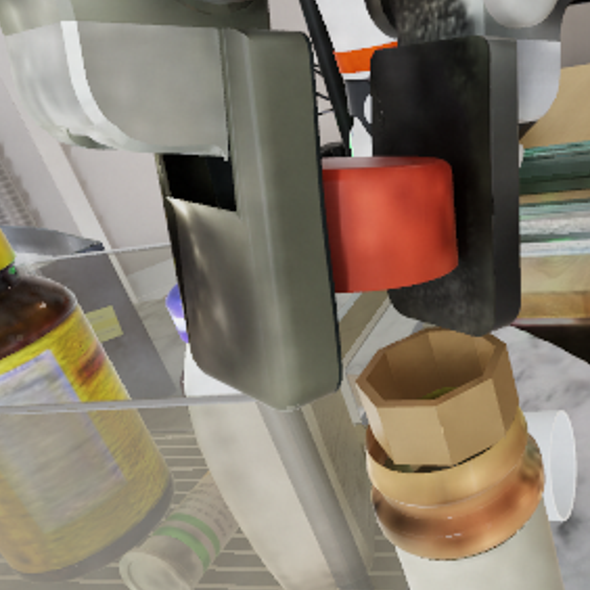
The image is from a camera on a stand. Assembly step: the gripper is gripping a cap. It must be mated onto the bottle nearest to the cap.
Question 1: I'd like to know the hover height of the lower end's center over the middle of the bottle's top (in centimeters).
1.58 cm
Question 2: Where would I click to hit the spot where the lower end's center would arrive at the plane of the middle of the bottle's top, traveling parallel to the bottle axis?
(396, 372)
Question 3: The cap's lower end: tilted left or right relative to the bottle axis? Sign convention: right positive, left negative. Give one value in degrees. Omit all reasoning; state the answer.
-13
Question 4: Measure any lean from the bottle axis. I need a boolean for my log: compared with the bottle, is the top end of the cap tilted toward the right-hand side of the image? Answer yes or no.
yes
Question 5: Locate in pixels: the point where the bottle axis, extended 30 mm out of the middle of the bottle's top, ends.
(368, 148)
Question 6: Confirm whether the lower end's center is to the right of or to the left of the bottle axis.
Left
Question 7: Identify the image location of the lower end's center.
(363, 268)
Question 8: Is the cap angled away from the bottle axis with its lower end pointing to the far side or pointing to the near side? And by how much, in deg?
Near side, 9°
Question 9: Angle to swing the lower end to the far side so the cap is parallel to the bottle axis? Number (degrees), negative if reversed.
9
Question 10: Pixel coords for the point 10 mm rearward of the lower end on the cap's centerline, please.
(357, 187)
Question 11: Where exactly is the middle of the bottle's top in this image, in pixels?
(430, 362)
